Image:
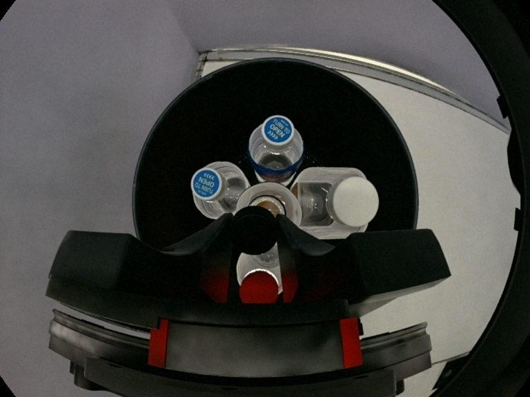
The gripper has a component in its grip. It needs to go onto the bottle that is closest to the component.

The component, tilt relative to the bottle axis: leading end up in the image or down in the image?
Up
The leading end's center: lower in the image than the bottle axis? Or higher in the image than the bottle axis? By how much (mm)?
Lower, 6.8 mm
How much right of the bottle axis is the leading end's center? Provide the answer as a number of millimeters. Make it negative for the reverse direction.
-6.4
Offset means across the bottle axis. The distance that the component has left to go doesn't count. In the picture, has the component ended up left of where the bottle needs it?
Yes
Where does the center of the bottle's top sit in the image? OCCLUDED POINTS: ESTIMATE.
[265, 215]
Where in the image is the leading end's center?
[254, 227]
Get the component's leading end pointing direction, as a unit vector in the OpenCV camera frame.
[-0.03, -0.34, 0.94]
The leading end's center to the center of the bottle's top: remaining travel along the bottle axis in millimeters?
Can't tell exactly when looking along the axis: probably 8 to 24 mm. A side view would help.
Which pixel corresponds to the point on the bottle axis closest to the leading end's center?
[263, 216]
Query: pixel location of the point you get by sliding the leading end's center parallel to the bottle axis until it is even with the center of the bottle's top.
[256, 225]
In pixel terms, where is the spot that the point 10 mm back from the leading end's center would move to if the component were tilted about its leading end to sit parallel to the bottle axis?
[252, 228]
